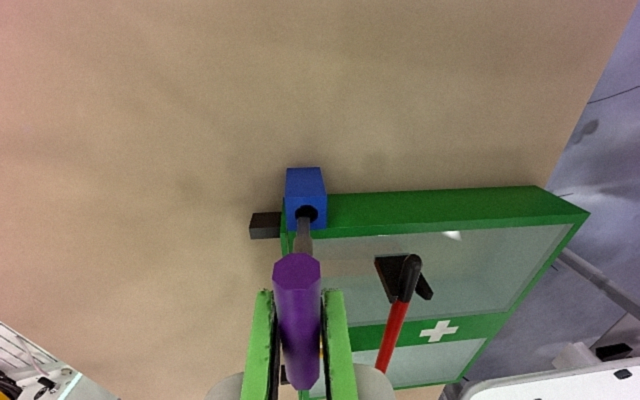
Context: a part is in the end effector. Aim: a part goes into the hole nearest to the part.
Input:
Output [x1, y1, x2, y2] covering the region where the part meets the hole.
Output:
[240, 180, 340, 280]
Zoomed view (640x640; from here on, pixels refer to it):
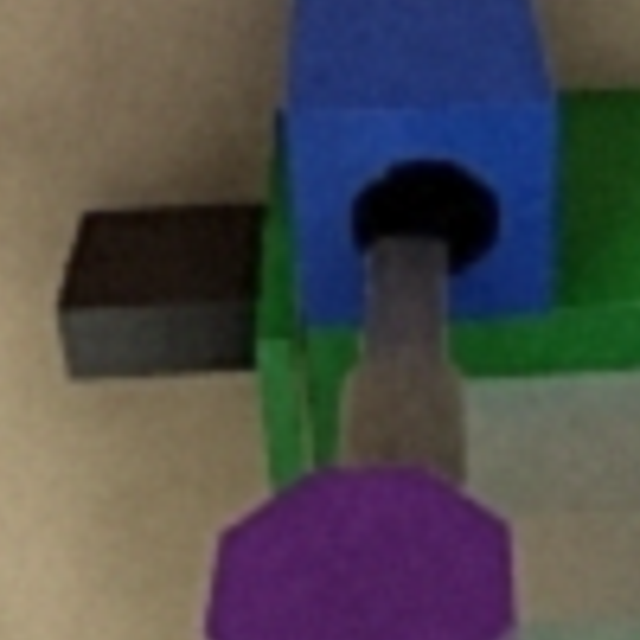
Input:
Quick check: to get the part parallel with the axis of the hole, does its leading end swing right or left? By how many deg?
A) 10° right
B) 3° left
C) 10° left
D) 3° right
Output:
B
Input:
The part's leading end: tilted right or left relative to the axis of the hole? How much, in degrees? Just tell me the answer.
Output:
right, 3°
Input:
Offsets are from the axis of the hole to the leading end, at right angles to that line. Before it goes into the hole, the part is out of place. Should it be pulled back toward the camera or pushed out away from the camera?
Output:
Pulled back
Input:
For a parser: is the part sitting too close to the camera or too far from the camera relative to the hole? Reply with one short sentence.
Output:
It is too far from the camera.
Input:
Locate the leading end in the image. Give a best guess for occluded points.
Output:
x=408, y=256
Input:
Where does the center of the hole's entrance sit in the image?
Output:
x=425, y=221
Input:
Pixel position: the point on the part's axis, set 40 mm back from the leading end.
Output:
x=400, y=541
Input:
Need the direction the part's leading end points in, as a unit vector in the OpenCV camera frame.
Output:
[-0.05, -0.51, 0.86]
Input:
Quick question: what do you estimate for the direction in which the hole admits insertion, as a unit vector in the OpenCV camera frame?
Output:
[-0.10, -0.52, 0.85]
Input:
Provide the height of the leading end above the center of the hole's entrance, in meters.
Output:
0.0024 m
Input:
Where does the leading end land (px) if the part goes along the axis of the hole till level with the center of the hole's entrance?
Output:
x=407, y=243
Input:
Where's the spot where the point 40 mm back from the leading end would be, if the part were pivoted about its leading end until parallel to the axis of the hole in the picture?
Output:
x=425, y=546
